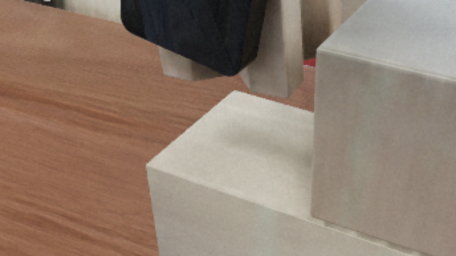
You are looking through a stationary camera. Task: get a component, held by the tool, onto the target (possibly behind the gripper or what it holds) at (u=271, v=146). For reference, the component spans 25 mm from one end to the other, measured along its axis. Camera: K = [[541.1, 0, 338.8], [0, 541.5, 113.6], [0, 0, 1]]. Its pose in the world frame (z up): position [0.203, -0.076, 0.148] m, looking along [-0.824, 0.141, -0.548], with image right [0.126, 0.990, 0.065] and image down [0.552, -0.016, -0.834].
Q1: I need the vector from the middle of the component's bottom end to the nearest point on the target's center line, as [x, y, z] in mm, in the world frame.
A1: [6.9, 2.2, 0.0]
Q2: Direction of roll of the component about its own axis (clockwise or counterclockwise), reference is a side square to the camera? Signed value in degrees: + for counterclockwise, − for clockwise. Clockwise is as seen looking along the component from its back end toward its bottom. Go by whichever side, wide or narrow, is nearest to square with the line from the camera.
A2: -31
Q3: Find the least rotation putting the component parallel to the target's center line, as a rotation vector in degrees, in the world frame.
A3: [-4, 3, 0]
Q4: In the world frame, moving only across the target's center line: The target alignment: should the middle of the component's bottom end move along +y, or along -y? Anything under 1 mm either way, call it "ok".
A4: +y
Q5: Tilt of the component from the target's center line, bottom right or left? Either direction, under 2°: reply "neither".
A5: right
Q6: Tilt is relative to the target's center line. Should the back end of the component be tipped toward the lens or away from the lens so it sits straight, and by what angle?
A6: Toward the lens, 3°
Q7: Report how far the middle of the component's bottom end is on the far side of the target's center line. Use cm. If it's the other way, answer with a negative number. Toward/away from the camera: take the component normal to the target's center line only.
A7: 0.7
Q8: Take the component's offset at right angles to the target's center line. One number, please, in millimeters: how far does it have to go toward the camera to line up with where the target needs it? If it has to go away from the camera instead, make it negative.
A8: +7 mm
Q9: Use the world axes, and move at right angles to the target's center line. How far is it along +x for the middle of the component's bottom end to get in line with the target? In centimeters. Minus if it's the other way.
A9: 0.7
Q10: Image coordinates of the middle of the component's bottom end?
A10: (258, 58)
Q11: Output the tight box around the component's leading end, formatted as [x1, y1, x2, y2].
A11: [161, 27, 343, 100]
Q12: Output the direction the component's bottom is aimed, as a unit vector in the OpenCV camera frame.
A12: [0.01, 0.86, 0.51]
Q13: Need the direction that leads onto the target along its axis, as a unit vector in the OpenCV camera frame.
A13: [-0.07, 0.83, 0.55]
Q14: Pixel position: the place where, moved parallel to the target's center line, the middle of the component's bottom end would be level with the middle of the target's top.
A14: (259, 125)
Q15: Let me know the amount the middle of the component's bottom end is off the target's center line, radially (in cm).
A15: 0.7 cm
